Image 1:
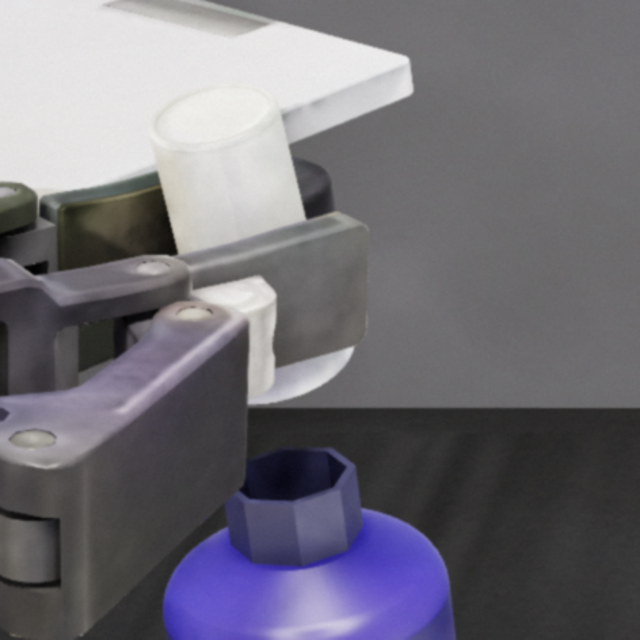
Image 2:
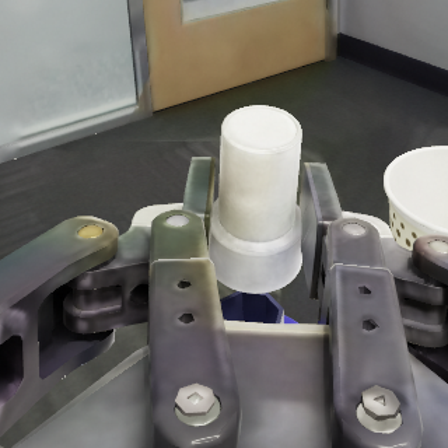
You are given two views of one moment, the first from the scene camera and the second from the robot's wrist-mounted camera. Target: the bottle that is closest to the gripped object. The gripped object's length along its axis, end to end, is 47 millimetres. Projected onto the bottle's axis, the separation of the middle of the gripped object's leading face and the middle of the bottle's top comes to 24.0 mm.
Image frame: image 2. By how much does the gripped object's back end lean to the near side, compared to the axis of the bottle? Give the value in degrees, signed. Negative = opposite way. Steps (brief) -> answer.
If it were straight, the gripped object would be seen about 52° from end-on
It's seen about 43° from end-on
Its back end leans 52 - 43 = 9° to the near side, so its bottom points to the far side
Answer: 9

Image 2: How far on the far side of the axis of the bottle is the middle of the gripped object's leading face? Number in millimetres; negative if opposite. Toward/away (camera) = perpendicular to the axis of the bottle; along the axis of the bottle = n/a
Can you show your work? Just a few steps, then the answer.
Image 2: bottom at (253, 255), bottle at (247, 314)
Image 1: bottom at (271, 356), bottle at (288, 475)
Let g be the gap along the axis, d the offset away from image 2's camera, and s the offset to the right in image 2
s ≈ 2.6 mm
In image 2 it looks 16.3 mm out along the axis: 0.74 g + 0.68 d - 0.01 s = 16.3
In image 1 it looks -0.1 mm across the axis (right is positive): 0.8 d + 0.6 s = -0.1
Solving: g = 24.0 mm, d = -2.1 mm
Answer: -2.1

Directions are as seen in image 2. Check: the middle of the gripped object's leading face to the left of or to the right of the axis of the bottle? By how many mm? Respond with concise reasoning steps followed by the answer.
Bottom at (253, 255), bottle at (247, 314)
Gap along the axis ≈ 24.0 mm
Pushed straight on, it lands at (255, 319)
Its miss has a component of 8.3 px right
Scale that way ≈ 3.19 px/mm
Offset = 8.3 / 3.19 = 2.6 mm
Answer: right, 2.6 mm

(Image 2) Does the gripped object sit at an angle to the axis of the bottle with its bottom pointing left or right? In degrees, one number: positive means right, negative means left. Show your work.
Bottom at (253, 255)
30 mm back along its center line: (259, 176)
If it were straight, that would be at (251, 167)
The difference has a component of 7.3 px right
At about 3.57 px/mm, that's 7.3 / 3.57 = 2.0 mm
Its back end leans asin(2.0 / 30) = 4° that way, so its bottom points left
Answer: -4

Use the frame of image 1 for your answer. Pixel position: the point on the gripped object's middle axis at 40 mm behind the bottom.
(222, 151)

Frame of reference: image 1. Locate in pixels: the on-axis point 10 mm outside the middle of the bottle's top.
(281, 423)

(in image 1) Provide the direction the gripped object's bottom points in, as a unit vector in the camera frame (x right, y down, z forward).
[0.19, 0.83, 0.52]

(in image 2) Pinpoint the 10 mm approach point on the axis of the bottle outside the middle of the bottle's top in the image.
(246, 288)

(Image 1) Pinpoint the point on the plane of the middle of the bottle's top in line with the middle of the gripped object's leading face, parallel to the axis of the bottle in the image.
(289, 483)
